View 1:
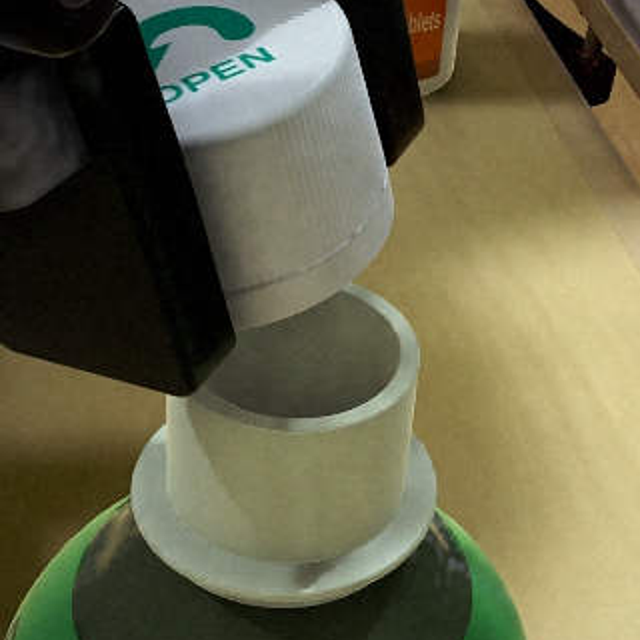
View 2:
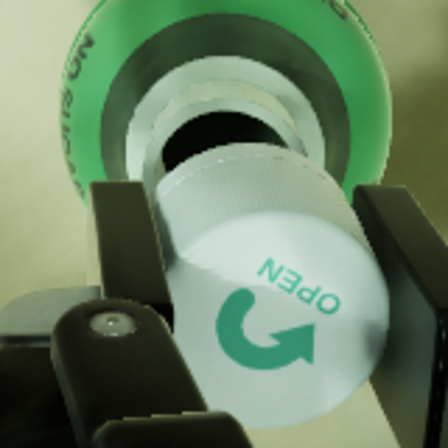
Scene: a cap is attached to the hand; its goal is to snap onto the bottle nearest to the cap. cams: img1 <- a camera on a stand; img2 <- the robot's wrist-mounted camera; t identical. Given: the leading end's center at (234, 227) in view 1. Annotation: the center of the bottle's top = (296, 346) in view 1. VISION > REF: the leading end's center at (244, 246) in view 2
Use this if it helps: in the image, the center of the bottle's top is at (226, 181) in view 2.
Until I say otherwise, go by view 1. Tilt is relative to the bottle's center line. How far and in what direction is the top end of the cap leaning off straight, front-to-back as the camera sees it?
2° toward the camera

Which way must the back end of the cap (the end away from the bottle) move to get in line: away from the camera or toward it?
Away from the camera

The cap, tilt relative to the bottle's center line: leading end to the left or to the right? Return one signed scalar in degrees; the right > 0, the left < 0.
14

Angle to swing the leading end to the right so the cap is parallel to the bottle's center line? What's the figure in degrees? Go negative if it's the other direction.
-14

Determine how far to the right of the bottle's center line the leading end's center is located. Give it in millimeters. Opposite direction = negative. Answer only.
-6.3
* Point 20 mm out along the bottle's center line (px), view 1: (304, 189)
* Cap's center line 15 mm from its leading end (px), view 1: (196, 100)
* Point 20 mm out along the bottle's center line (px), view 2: (228, 213)
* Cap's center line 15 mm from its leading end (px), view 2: (263, 301)
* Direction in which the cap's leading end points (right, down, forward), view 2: [-0.04, -0.26, 0.96]
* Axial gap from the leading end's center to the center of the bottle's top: 14.3 mm
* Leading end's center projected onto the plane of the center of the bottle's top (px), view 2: (241, 221)
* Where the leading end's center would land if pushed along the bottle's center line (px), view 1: (232, 339)
